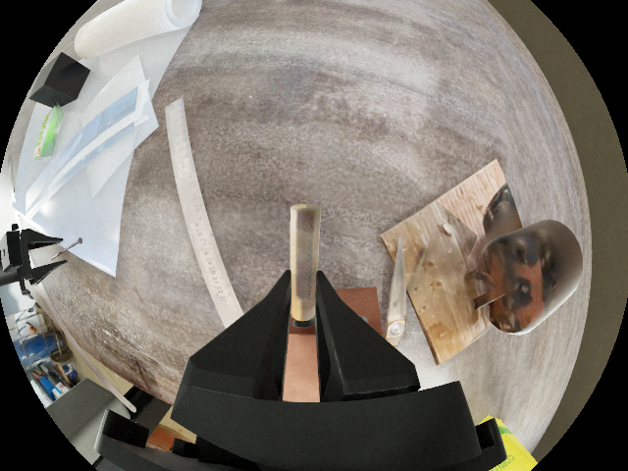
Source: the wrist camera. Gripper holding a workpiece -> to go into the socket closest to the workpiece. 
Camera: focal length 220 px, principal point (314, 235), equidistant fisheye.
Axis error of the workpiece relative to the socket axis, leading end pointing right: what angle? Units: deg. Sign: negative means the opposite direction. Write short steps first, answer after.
Leading end at (302, 313)
50 mm back along its center line: (304, 232)
If it were straight, that would be at (291, 227)
The difference has a component of 11.5 px right
At about 1.97 px/mm, that's 11.5 / 1.97 = 5.8 mm
Its back end leans asin(5.8 / 50) = 7° that way, so its leading end points left
Answer: -7

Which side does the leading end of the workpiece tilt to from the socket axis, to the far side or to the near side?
far side

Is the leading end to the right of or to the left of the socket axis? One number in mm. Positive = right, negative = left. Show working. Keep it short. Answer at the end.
Leading end at (302, 313), socket at (305, 322)
Gap along the axis ≈ 9.8 mm
Pushed straight in, it lands at (305, 327)
Its miss has a component of 1.3 px left
Scale that way ≈ 1.64 px/mm
Offset = 1.3 / 1.64 = 0.8 mm
Answer: -0.8

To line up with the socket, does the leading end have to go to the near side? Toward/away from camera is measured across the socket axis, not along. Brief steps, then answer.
Leading end at (302, 313), socket at (305, 322)
Gap along the axis ≈ 9.8 mm
Pushed straight in, it lands at (305, 327)
Its miss has a component of 5.7 px to the near side
Scale that way ≈ 0.71 px/mm
Offset = 5.7 / 0.71 = 8.0 mm
Answer: no
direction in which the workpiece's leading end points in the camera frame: [-0.04, 0.93, 0.36]
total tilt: 20°
